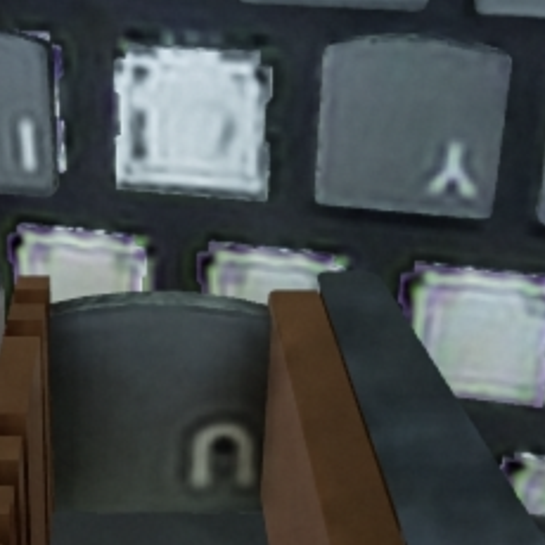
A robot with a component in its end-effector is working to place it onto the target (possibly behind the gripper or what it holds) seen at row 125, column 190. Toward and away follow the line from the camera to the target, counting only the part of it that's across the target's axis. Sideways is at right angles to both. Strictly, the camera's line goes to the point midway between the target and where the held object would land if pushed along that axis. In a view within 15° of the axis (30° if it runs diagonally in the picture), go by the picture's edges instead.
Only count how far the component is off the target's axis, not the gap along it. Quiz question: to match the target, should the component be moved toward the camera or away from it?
Toward it

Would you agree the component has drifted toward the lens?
No

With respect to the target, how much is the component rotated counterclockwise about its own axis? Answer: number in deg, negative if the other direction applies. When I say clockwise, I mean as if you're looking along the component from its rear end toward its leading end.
-1

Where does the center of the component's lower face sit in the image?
[158, 397]

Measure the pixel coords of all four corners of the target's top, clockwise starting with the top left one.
[114, 45], [271, 55], [266, 202], [116, 189]

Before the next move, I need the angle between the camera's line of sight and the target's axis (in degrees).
21°

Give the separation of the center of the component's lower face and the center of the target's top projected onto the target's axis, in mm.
33 mm

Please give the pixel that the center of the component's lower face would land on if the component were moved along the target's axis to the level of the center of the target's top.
[246, 212]

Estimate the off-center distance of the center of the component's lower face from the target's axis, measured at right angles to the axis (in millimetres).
9 mm
